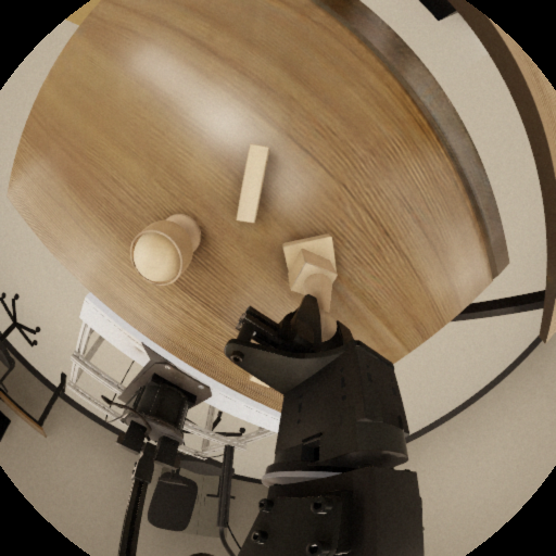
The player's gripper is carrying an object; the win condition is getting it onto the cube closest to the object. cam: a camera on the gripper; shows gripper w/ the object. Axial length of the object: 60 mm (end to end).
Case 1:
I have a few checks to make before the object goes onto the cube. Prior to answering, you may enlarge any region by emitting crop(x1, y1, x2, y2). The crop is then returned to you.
crop(260, 240, 370, 350)
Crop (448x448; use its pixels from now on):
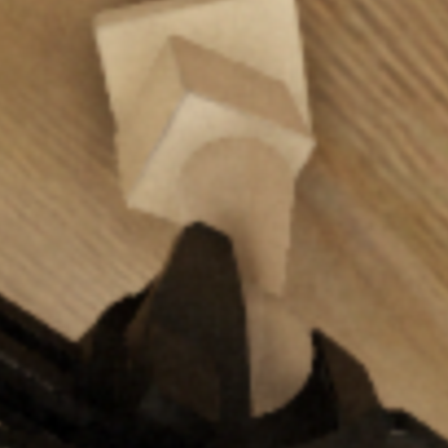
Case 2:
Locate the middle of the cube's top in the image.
[220, 175]
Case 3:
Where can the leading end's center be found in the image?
[234, 187]
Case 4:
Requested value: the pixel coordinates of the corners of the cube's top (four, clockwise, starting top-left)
[186, 87], [319, 143], [250, 253], [121, 205]
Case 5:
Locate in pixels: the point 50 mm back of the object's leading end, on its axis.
[249, 351]
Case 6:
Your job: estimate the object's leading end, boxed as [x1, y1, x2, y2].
[176, 135, 293, 236]
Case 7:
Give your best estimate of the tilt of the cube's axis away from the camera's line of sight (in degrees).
32°
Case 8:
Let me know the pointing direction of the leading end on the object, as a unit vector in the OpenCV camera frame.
[0.09, -0.50, 0.86]
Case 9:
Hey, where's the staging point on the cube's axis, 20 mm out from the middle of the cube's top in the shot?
[236, 229]
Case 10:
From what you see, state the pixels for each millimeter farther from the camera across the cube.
4.2
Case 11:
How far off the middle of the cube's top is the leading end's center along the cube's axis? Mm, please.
1.7 mm
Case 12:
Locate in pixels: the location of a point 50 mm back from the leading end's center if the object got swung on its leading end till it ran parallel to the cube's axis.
[283, 347]
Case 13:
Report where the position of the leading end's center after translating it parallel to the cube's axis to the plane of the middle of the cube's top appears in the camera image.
[233, 183]
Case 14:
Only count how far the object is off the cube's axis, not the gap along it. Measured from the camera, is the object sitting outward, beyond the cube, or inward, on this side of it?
Outward
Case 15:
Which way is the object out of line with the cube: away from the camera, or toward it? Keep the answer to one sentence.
It is out of line away from the camera.
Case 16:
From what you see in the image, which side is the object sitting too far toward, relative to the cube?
The right
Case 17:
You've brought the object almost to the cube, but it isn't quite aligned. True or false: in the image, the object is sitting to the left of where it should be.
False
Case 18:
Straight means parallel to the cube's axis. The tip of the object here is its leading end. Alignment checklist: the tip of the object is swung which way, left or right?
right
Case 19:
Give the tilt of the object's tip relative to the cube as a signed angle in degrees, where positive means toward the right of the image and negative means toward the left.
+6°
